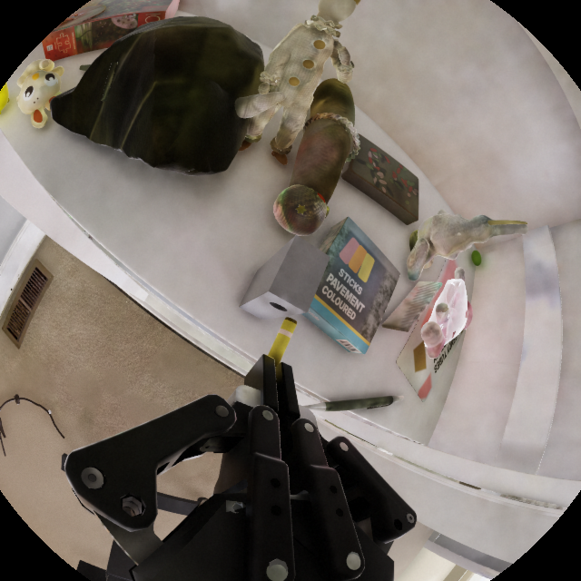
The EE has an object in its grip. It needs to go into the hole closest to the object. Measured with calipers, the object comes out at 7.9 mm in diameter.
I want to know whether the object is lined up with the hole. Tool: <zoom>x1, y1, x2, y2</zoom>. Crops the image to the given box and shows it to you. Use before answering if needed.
<zoom>240, 280, 340, 380</zoom>
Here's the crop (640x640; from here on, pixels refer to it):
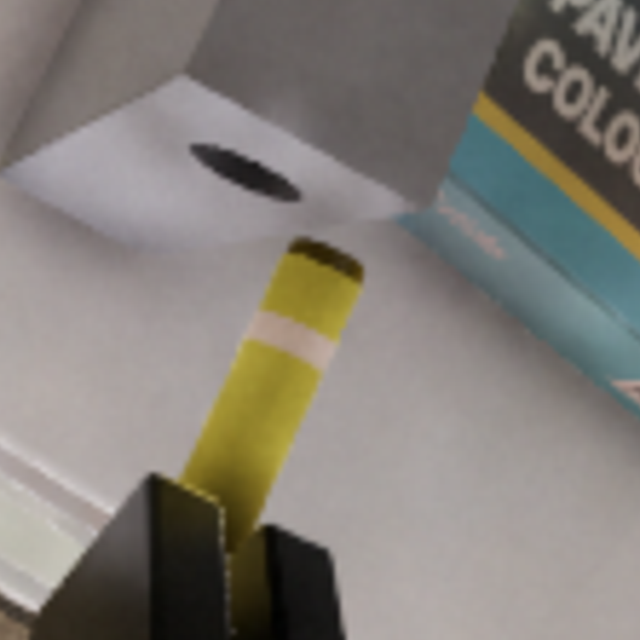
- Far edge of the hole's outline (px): (242, 187)
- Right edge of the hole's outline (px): (302, 199)

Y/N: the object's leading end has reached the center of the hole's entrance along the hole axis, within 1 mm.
No
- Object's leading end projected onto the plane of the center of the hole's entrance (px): (342, 225)
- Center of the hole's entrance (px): (245, 173)

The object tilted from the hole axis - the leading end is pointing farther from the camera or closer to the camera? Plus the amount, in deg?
Closer, 0.3°
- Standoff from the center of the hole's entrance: 2.9 mm
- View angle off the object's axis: 78.0°
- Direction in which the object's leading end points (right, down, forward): [0.40, -0.86, 0.31]

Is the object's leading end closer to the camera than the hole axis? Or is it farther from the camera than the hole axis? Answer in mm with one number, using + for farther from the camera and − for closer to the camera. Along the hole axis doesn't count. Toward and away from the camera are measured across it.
+2.8
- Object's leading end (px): (330, 253)
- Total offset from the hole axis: 10.3 mm
